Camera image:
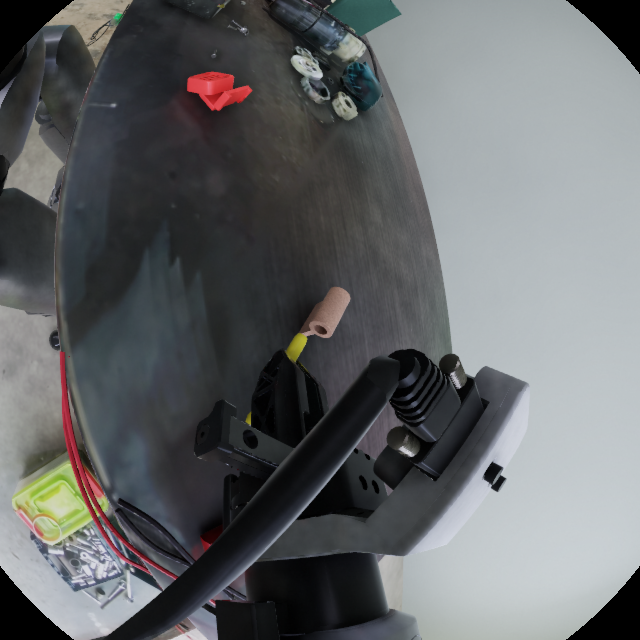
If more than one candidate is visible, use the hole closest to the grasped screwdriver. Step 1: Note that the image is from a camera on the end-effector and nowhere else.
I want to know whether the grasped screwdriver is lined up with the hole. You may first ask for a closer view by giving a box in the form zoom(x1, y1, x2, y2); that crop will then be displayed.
zoom(250, 290, 350, 390)
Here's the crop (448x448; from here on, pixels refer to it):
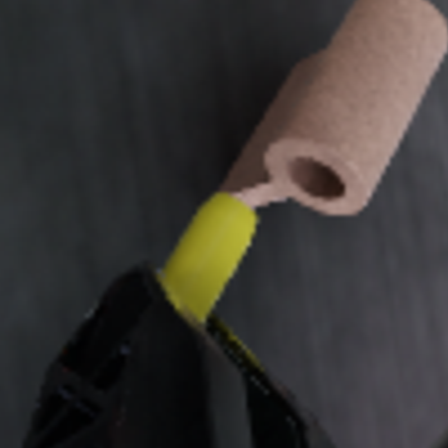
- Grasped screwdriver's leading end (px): [235, 207]
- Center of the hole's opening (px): [315, 178]
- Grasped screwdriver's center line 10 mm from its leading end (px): [199, 267]
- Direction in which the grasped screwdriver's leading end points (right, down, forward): [0.47, -0.80, 0.38]
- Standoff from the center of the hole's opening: 12.5 mm
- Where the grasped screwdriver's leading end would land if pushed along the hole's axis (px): [275, 141]
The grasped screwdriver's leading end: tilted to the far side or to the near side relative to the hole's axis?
Near side
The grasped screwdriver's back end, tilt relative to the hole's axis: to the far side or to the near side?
Far side
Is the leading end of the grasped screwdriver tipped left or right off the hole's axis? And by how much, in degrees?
0 degrees
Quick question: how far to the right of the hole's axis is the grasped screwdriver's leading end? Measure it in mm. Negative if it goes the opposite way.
-7.7
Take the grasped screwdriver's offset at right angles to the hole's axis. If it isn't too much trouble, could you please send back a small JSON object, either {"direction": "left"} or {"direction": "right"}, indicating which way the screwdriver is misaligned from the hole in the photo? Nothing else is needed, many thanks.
{"direction": "left"}
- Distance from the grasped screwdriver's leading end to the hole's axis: 8.4 mm
